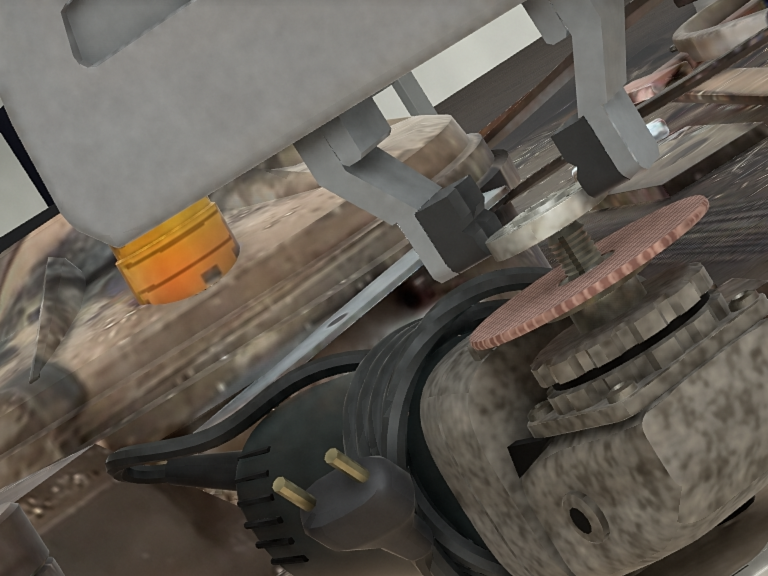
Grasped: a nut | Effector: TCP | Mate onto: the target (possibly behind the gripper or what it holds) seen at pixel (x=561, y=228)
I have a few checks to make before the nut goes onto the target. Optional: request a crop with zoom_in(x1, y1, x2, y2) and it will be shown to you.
zoom_in(470, 140, 650, 320)
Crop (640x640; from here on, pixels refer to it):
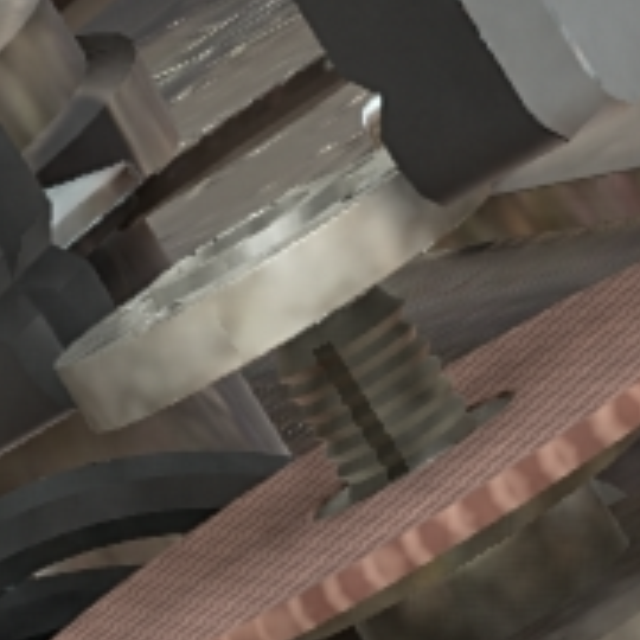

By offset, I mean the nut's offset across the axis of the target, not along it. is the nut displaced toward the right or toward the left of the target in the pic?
toward the left

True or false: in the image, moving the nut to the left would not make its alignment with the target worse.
False

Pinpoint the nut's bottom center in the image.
(292, 310)

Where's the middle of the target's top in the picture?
(324, 313)

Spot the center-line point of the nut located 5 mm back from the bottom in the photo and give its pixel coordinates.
(251, 244)

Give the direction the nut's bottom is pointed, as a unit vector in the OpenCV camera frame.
[0.53, 0.85, 0.08]

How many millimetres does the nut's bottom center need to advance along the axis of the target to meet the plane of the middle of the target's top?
1.6 mm

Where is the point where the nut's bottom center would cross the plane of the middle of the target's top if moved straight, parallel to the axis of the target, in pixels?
(305, 331)

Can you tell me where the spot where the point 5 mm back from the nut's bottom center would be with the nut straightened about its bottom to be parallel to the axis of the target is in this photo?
(251, 244)
